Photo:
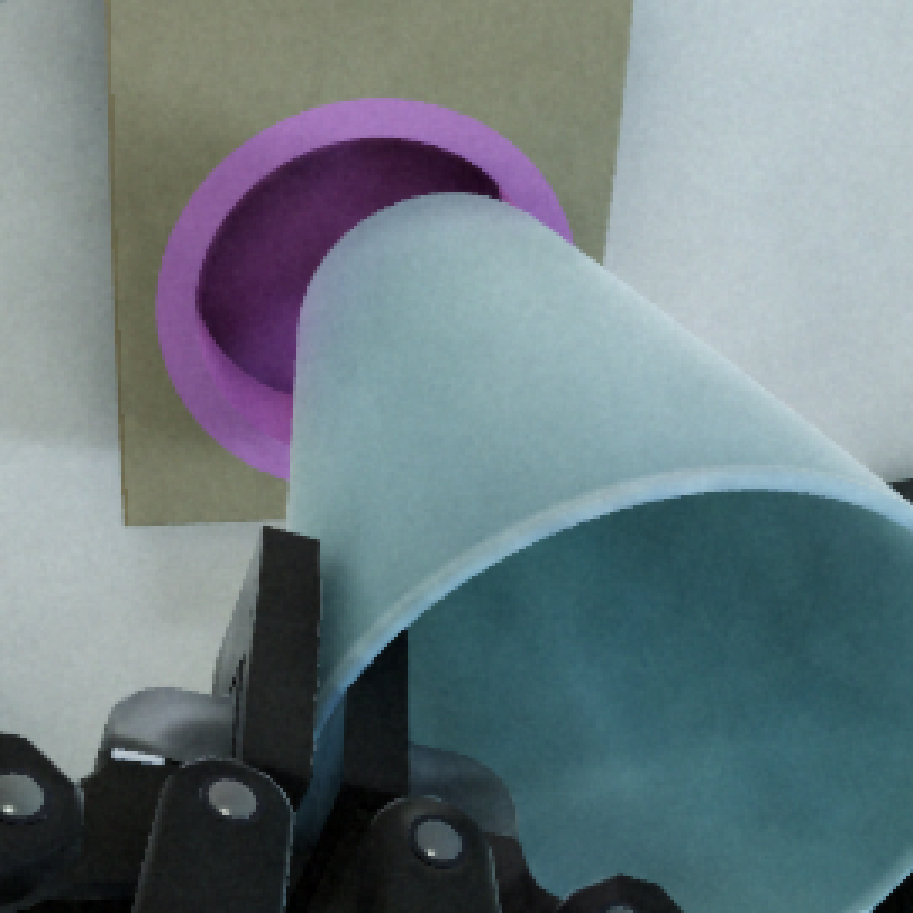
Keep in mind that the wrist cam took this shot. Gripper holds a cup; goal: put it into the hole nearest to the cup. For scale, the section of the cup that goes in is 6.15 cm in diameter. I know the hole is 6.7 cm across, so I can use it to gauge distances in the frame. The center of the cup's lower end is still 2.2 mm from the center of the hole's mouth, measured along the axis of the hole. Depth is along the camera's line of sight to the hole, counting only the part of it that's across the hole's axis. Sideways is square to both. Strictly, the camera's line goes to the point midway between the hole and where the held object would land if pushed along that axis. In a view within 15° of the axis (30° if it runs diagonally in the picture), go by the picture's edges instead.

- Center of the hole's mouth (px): [371, 306]
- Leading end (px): [440, 325]
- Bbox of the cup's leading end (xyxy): [299, 191, 578, 449]
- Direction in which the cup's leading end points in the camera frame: [-0.12, -0.53, 0.84]
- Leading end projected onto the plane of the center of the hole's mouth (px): [438, 321]

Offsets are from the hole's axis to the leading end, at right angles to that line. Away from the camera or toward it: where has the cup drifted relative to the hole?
Away from it

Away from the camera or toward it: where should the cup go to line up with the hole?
Toward it

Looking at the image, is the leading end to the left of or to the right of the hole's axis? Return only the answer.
Right

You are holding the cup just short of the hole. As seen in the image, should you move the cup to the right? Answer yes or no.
No
